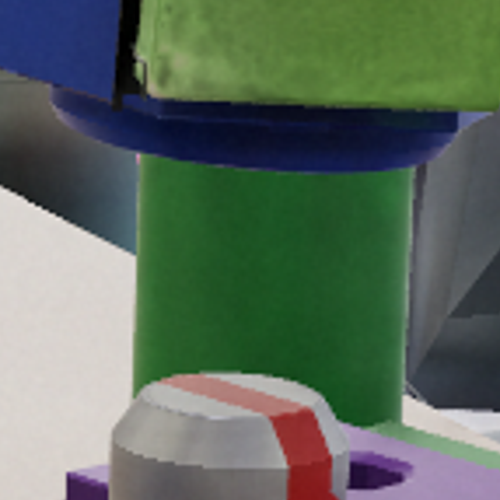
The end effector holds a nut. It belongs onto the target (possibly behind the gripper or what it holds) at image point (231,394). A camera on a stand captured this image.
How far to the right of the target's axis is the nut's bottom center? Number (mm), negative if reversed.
+0.7
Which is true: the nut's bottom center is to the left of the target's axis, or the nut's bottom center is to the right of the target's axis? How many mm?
0.7 mm right
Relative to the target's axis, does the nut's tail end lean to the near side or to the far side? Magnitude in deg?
1° to the far side
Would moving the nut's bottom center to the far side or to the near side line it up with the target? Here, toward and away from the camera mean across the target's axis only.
Near side
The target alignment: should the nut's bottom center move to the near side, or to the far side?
Near side
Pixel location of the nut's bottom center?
(252, 133)
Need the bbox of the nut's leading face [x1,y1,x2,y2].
[45, 92, 457, 177]
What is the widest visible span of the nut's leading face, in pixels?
413
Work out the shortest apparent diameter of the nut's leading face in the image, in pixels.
77
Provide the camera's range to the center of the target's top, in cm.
34.1 cm
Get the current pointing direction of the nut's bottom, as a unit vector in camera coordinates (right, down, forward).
[-0.11, 0.97, 0.21]
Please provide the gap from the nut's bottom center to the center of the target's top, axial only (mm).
16.0
